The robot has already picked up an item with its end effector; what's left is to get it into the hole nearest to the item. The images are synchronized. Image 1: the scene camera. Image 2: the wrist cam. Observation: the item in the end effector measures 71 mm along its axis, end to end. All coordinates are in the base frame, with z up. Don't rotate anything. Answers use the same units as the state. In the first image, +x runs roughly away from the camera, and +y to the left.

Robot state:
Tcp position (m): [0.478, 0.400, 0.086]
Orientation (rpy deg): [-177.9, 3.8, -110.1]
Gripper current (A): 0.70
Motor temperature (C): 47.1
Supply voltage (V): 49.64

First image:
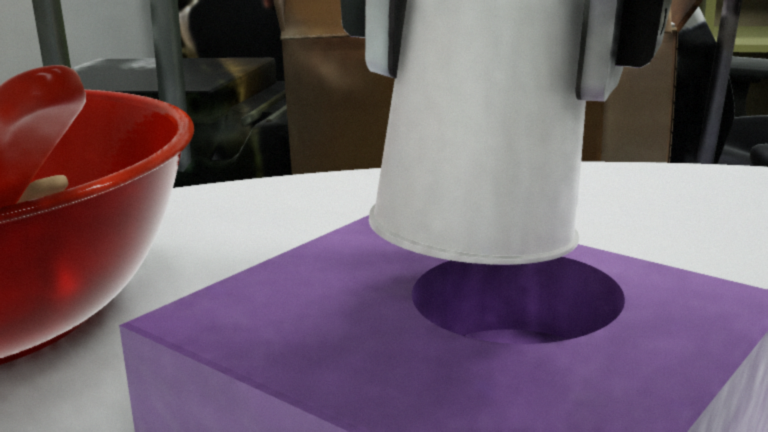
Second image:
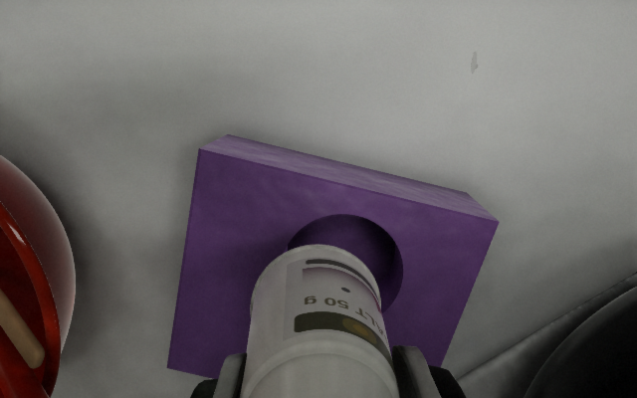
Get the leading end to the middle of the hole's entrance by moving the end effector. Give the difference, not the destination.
[0.001, -0.010, -0.015]
